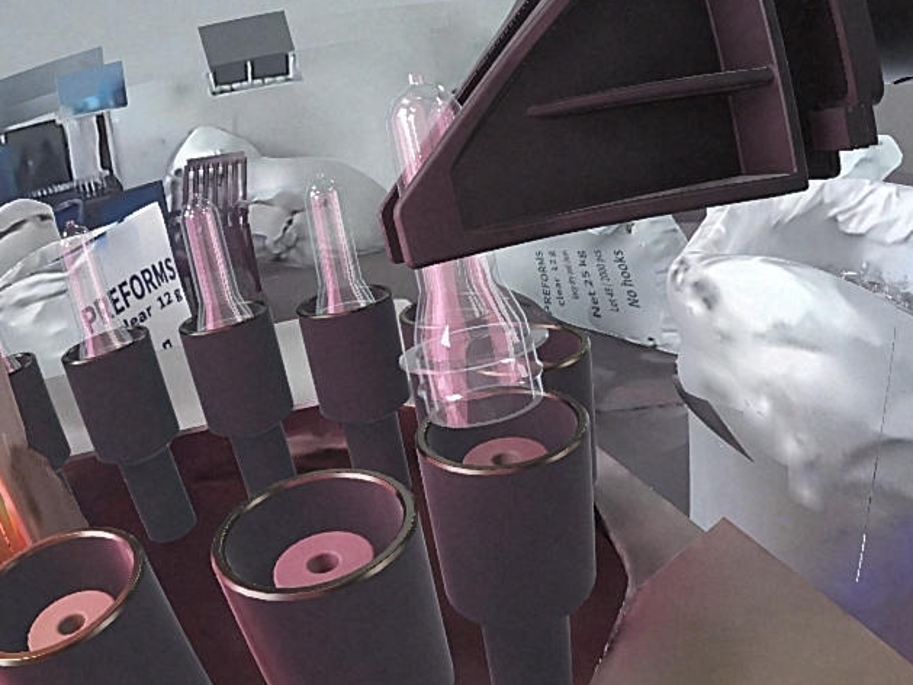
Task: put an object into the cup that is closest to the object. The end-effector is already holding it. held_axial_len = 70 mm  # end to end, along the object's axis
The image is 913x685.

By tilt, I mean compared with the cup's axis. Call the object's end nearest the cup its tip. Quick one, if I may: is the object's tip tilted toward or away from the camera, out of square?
Toward
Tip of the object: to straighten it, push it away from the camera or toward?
Away
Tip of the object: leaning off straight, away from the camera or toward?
Toward
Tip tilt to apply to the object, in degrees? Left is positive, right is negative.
+4°
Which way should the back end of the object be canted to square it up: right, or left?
It should be canted right.
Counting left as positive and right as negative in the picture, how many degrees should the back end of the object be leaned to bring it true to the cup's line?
-4°
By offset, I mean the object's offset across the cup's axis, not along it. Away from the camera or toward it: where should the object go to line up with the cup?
Away from it
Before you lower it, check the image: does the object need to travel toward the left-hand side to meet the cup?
No
